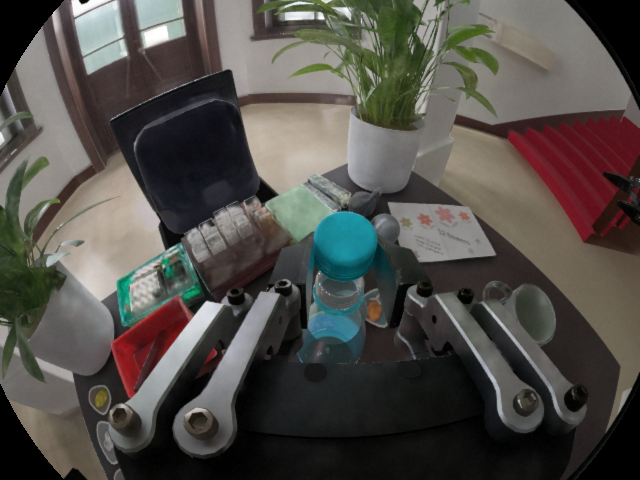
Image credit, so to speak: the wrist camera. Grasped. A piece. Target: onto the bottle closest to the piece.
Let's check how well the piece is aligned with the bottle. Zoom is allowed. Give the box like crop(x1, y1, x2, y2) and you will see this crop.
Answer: crop(290, 220, 400, 330)
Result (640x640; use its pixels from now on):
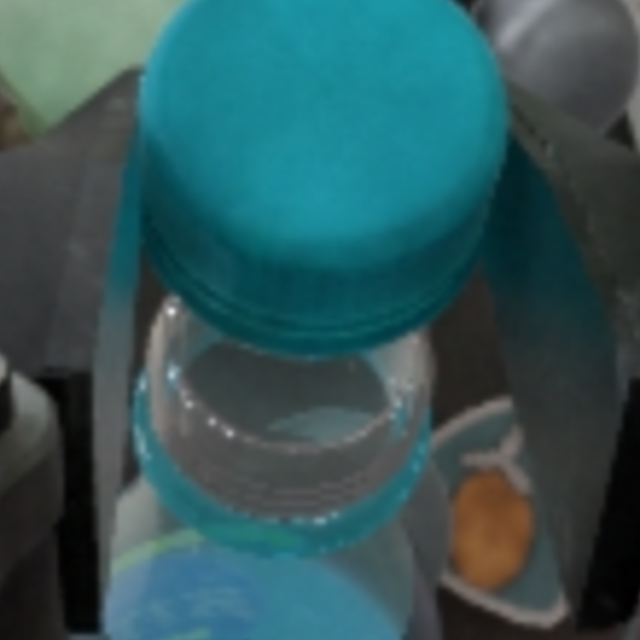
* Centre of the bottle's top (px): (295, 339)
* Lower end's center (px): (312, 191)
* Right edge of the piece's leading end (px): (489, 217)
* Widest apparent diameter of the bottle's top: 268 px
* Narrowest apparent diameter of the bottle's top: 232 px
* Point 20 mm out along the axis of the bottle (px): (315, 210)
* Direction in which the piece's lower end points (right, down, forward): [0.02, 0.50, 0.86]
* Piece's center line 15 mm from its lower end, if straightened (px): (328, 82)
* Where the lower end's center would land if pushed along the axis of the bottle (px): (305, 237)
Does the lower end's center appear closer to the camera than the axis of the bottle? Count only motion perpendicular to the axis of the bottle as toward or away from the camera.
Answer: No
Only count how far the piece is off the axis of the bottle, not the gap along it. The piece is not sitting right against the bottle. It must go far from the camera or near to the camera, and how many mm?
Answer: Near to the camera, by 11 mm.
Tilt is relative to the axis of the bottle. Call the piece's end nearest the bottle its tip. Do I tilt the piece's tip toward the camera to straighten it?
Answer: Yes.
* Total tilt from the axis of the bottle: 9°
